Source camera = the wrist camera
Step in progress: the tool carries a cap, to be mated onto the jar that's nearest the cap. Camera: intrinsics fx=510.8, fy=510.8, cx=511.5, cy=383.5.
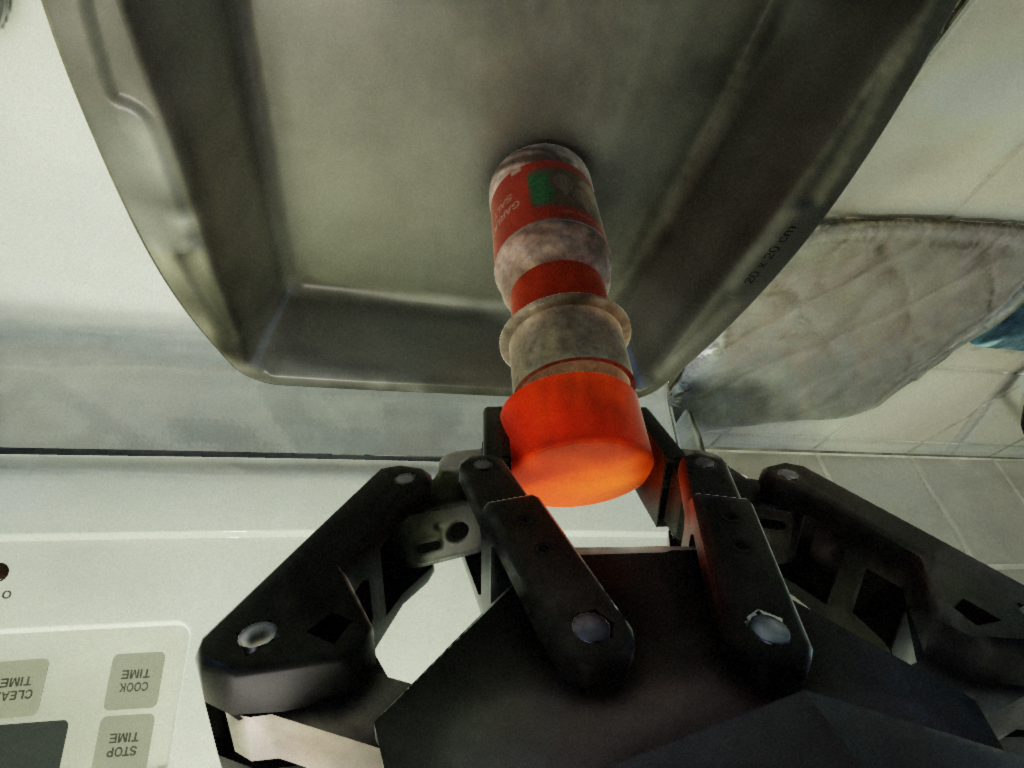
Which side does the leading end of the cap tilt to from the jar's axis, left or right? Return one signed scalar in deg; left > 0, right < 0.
-1
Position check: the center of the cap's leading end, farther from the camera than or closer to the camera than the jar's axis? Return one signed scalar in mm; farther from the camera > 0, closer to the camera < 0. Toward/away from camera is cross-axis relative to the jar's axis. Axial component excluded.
2.3
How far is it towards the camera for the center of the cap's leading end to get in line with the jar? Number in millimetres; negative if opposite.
2.3
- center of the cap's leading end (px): (568, 413)
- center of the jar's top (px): (574, 395)
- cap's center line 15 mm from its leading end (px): (575, 455)
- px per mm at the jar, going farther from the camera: 1.8
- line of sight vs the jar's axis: 56 deg
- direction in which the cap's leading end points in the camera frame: [-0.07, -0.80, 0.59]
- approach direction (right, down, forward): [-0.08, -0.81, 0.59]
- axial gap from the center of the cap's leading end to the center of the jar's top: 4.6 mm
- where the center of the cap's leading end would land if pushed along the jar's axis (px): (566, 401)
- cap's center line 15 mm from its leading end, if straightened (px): (576, 455)
